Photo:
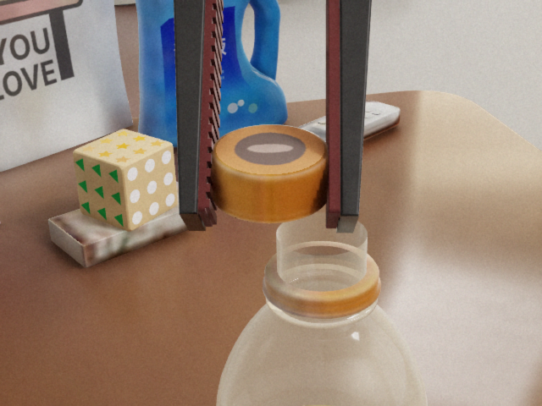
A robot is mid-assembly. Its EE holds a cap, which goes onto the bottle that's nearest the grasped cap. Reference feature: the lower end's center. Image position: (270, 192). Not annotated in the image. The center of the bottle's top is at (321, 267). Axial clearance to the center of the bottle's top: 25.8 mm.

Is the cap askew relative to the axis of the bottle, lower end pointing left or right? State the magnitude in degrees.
1° left
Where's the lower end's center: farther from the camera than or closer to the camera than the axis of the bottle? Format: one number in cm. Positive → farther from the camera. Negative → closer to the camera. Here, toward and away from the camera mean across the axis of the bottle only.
-0.3
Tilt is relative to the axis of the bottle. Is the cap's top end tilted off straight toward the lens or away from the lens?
Toward the lens, 5 degrees.
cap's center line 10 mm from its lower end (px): (270, 160)
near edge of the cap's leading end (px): (269, 223)
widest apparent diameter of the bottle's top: 114 px
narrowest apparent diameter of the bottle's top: 57 px
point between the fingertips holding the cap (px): (270, 213)
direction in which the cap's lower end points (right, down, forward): [0.01, 0.86, 0.51]
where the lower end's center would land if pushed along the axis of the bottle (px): (272, 272)
